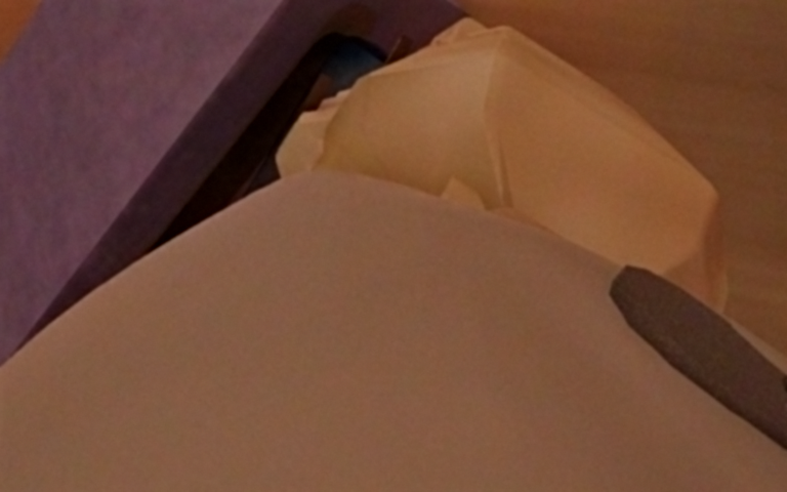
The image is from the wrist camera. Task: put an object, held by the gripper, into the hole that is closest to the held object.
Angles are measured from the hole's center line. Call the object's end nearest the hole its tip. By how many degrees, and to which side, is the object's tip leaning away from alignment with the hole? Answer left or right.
7 degrees, left
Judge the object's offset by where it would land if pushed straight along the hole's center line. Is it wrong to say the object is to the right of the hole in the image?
No
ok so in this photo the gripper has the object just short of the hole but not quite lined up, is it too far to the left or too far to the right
too far to the right
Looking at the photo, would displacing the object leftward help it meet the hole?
Yes
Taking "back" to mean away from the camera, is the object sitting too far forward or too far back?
too far forward
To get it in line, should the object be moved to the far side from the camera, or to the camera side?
To the far side from the camera, 7.7 mm.
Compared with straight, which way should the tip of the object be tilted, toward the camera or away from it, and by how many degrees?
Toward the camera, 5°
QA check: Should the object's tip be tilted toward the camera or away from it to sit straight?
The tip should be tilted 5° toward the camera.
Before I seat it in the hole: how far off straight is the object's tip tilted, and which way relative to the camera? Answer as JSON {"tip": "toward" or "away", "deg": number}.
{"tip": "away", "deg": 5}
